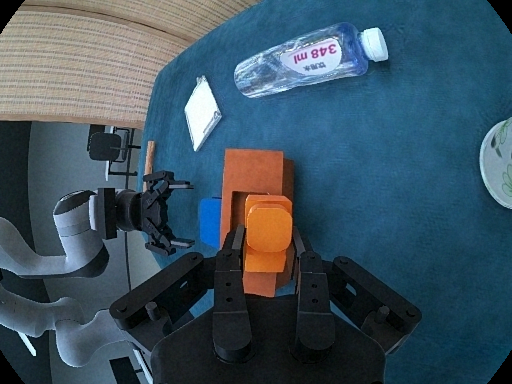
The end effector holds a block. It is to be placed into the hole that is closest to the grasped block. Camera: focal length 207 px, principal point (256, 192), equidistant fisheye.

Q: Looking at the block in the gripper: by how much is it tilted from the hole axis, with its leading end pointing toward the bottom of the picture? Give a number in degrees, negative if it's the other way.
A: -7.6
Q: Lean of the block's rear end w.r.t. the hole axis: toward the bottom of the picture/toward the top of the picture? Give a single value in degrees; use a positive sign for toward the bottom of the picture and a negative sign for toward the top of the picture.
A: 7.6
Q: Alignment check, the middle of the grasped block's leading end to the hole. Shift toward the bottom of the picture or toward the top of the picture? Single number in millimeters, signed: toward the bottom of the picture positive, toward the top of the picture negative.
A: -2.0
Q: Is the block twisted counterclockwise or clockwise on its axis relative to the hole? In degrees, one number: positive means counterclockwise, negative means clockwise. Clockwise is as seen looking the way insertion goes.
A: 1.1
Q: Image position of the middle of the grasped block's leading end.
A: (265, 230)
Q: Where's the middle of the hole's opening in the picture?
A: (248, 227)
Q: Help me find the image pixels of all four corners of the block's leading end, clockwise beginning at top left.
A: (248, 194), (285, 195), (281, 263), (246, 262)
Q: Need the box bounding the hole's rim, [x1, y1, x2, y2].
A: [228, 190, 269, 262]
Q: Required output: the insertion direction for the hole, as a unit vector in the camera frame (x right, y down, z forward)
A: [0.02, 0.05, 1.00]
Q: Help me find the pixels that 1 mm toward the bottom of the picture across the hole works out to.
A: 1.1
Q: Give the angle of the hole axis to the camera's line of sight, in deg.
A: 7.7 degrees
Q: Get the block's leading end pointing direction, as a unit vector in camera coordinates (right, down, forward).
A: [0.01, -0.08, 1.00]
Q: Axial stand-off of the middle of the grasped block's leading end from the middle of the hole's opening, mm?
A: Unclear when looking along the axis: roughly 0 to 21 mm. A look from the side would settle it.
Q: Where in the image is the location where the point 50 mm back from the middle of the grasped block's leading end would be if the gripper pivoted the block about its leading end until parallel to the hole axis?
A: (267, 241)
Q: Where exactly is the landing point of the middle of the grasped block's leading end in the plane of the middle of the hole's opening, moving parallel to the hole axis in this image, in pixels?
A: (265, 229)
